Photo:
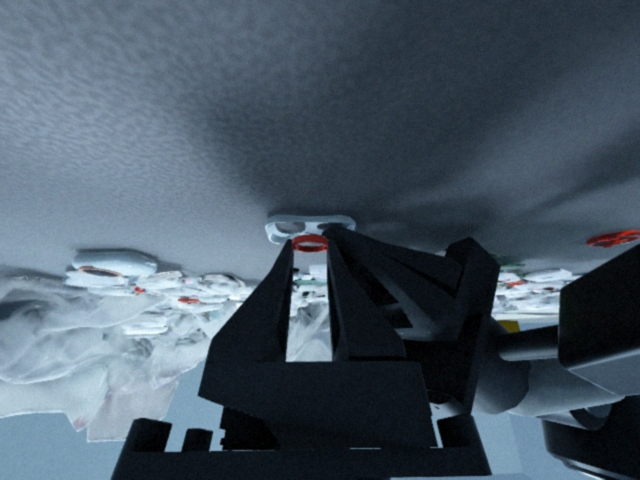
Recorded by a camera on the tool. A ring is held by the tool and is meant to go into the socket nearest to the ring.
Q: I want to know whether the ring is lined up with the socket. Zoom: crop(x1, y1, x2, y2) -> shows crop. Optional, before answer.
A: crop(230, 160, 390, 320)
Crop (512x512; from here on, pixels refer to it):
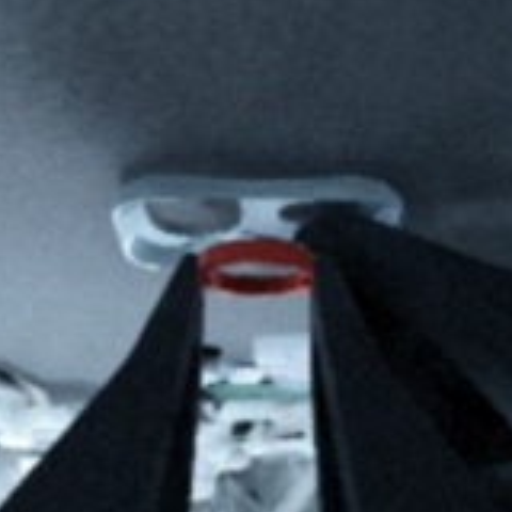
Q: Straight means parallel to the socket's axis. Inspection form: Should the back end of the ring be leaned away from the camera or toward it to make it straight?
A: The back end should be leaned 6° toward the camera.
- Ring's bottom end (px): (257, 259)
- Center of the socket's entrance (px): (257, 236)
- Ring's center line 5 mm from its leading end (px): (256, 285)
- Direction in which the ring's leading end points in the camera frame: [0.00, -0.96, 0.26]
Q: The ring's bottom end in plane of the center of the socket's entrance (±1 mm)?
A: No
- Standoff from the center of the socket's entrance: 5.5 mm
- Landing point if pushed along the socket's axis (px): (257, 232)
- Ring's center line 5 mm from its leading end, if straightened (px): (257, 284)
